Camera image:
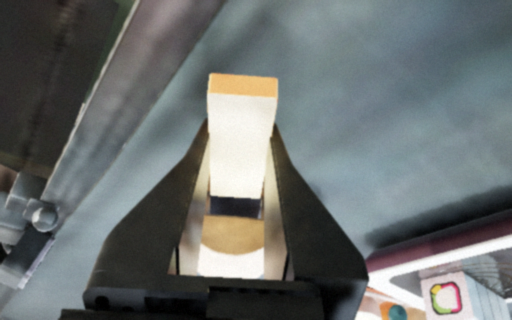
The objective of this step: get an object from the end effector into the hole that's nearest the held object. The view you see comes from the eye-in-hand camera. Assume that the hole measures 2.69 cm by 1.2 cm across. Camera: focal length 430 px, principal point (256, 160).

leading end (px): (235, 188)
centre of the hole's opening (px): (235, 205)
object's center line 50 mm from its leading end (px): (240, 128)
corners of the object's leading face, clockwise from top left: (212, 179), (260, 182), (260, 198), (210, 195)
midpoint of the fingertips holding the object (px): (242, 132)
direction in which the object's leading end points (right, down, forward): [-0.07, 0.54, 0.84]
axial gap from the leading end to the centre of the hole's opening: 9 mm
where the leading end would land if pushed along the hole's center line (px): (235, 198)
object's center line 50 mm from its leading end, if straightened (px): (241, 125)

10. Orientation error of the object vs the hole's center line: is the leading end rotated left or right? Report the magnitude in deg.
right, 0.6 degrees

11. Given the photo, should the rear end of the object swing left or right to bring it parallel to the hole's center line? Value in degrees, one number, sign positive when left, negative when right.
-0.6

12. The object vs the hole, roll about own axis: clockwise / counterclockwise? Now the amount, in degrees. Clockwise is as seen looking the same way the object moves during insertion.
counterclockwise, 1.7 degrees

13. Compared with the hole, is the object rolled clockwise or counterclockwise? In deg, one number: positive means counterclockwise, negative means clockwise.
1.7

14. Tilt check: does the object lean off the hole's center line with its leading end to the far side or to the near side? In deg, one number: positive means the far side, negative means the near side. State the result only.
2.0

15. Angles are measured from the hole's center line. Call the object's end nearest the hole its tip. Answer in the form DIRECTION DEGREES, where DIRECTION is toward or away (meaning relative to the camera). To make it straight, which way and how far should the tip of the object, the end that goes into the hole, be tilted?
toward 2.0

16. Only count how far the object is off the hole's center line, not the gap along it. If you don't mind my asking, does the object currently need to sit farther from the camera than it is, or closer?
closer

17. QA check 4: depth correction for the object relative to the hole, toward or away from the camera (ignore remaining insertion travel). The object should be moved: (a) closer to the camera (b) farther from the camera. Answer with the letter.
a

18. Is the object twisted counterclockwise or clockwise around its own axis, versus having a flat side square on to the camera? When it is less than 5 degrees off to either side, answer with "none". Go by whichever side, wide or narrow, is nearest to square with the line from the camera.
none

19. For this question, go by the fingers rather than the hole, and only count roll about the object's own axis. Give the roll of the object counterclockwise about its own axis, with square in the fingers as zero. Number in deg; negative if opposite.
0.1
